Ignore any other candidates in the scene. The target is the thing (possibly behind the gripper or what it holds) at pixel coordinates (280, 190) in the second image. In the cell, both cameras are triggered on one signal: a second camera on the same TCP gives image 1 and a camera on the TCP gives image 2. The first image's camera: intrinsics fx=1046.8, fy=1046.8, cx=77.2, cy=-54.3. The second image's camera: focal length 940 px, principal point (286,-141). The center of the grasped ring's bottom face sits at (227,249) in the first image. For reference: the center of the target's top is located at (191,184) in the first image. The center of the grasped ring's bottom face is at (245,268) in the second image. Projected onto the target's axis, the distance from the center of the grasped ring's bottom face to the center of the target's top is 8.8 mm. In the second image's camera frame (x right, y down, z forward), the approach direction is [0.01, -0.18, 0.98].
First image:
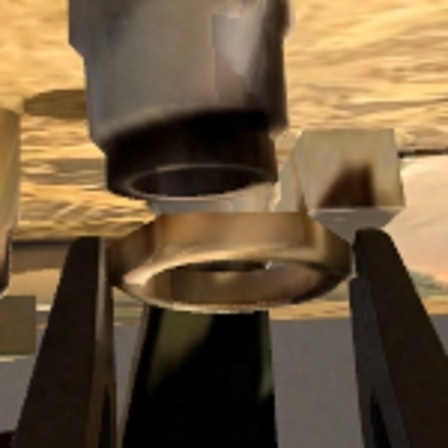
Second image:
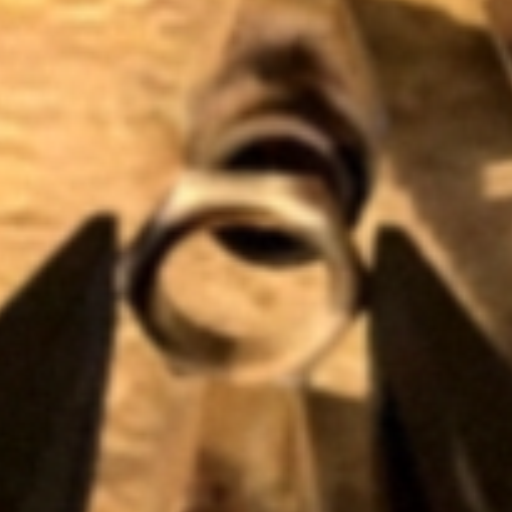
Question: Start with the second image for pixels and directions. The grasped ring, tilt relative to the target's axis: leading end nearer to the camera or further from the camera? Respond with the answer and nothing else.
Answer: Nearer
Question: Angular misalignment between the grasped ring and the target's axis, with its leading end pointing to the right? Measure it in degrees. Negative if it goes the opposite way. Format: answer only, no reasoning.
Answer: -1
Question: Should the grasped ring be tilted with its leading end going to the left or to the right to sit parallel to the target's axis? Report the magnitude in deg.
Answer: 1° right
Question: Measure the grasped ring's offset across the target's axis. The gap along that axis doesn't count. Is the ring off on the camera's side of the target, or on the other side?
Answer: the other side
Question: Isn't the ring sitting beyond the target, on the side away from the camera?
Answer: Yes
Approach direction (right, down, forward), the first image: [-0.02, -0.90, 0.44]
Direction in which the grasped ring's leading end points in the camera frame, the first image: [0.01, -0.84, 0.55]
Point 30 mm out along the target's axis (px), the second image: (275,368)
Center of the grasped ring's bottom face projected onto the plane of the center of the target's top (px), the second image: (249,224)
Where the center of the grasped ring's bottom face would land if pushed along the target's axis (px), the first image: (221,173)
